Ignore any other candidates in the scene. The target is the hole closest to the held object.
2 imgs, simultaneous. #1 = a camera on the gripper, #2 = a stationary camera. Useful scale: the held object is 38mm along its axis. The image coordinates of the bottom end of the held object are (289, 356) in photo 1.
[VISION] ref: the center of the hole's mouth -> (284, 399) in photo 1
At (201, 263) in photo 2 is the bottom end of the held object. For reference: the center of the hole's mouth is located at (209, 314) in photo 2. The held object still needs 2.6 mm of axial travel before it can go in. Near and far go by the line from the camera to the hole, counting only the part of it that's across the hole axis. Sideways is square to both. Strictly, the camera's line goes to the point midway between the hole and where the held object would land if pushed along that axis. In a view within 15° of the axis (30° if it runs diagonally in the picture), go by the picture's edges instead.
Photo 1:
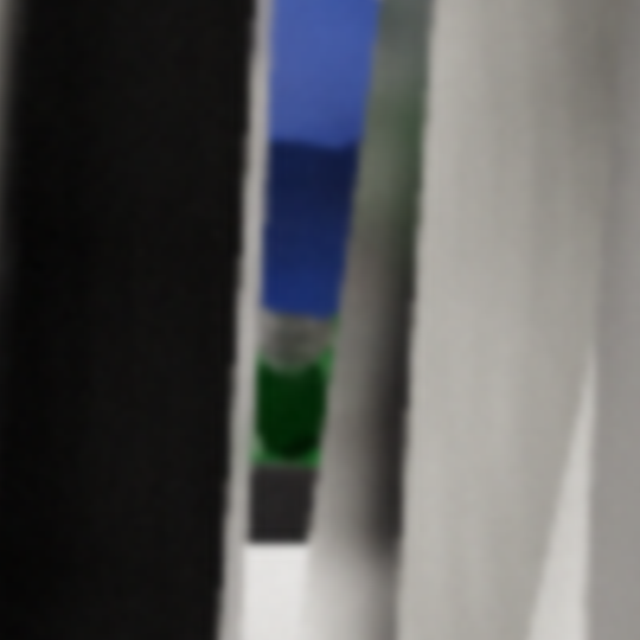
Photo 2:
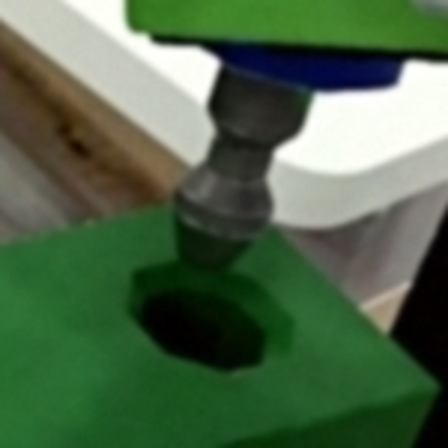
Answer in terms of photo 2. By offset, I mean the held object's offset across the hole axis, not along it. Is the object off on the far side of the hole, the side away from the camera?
Yes
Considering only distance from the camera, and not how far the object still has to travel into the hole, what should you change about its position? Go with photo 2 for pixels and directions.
Move it closer to the camera
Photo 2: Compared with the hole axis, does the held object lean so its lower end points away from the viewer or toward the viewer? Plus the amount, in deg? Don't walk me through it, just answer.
13 deg toward
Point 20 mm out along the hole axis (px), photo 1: (248, 287)
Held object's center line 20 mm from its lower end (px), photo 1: (300, 209)
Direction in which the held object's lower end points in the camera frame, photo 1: [-0.04, 0.72, 0.70]
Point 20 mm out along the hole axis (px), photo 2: (300, 90)
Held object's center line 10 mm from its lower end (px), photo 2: (246, 138)
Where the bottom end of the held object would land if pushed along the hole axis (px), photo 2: (190, 291)
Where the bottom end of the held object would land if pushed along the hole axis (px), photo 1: (293, 370)
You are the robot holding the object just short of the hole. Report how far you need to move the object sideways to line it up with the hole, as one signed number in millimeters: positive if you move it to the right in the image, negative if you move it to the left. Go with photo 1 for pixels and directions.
-1.4 mm
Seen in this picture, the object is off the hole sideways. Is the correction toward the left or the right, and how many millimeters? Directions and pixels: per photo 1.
Toward the left, 1.4 mm
